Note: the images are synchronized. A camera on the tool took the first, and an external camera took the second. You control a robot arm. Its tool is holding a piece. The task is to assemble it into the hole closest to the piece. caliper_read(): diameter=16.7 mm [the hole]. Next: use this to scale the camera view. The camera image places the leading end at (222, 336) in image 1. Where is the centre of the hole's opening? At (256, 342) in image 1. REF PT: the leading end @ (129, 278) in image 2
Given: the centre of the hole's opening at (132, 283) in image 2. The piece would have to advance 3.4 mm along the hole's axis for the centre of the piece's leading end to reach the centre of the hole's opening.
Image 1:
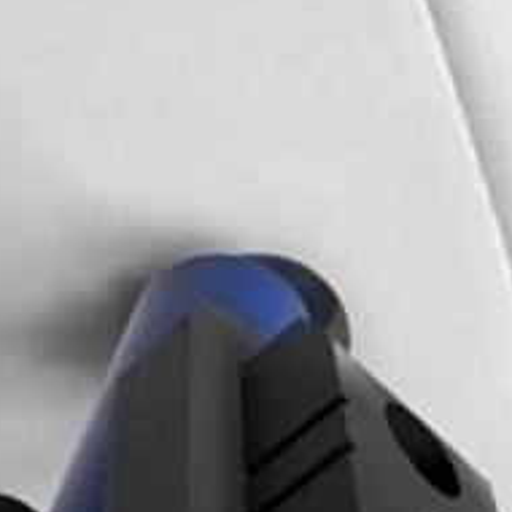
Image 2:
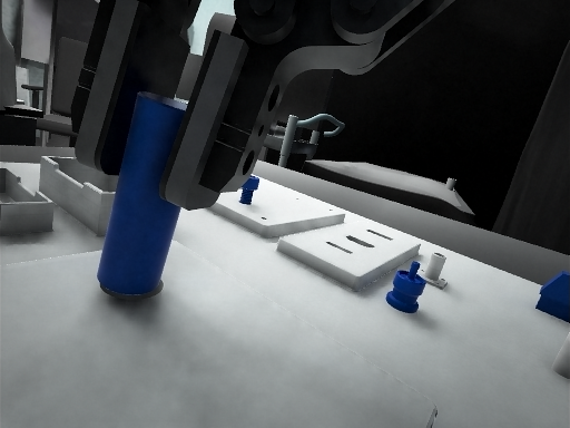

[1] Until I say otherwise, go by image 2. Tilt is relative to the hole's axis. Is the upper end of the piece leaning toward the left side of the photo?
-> No
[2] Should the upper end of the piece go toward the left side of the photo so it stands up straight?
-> Yes
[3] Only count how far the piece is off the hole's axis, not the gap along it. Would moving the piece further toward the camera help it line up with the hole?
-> No
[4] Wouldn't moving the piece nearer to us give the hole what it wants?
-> No
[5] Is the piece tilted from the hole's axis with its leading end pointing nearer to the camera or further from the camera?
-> further
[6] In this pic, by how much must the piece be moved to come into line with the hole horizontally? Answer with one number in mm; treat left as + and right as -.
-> -1.1 mm
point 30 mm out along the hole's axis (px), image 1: (261, 501)
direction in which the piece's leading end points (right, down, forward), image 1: [0.21, -0.51, 0.84]
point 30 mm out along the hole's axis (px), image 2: (147, 183)
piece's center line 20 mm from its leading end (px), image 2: (145, 214)
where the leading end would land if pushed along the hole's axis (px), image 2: (127, 289)
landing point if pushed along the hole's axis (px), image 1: (223, 323)
